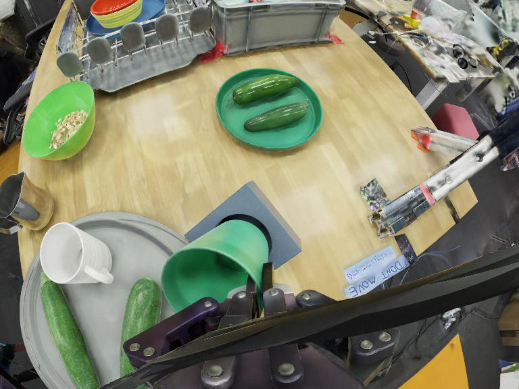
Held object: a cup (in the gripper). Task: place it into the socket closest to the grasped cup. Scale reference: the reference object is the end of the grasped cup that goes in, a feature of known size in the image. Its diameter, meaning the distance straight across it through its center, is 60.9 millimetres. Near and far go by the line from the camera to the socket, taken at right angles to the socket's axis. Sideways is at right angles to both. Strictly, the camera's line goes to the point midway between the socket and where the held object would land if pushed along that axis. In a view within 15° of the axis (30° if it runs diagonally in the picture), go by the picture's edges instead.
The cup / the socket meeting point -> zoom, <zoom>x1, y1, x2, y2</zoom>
<zoom>160, 200, 310, 350</zoom>
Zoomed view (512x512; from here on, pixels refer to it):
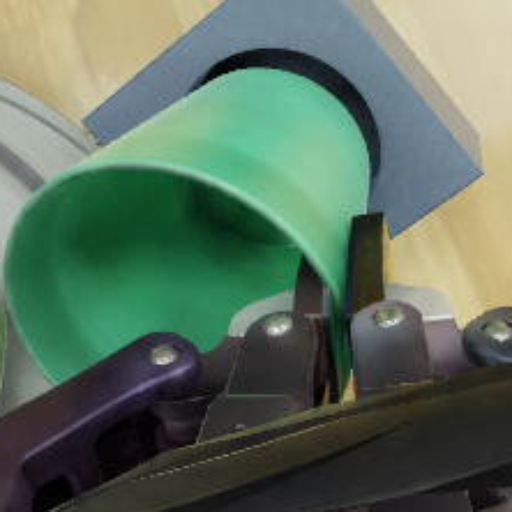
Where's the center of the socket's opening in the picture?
[275, 151]
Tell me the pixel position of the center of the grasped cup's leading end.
[270, 161]
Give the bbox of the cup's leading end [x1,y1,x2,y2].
[176, 66, 370, 248]
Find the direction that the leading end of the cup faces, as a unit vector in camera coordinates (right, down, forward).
[0.17, -0.20, 0.96]
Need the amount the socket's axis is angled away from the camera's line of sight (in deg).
22°
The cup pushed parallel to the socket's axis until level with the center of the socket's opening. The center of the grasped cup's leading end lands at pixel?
[275, 153]
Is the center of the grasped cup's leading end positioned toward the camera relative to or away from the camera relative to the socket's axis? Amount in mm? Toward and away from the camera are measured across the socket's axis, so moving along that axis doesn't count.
0 mm
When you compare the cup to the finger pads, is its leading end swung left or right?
right
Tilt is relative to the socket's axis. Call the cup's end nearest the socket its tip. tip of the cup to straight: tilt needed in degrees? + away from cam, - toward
+5°
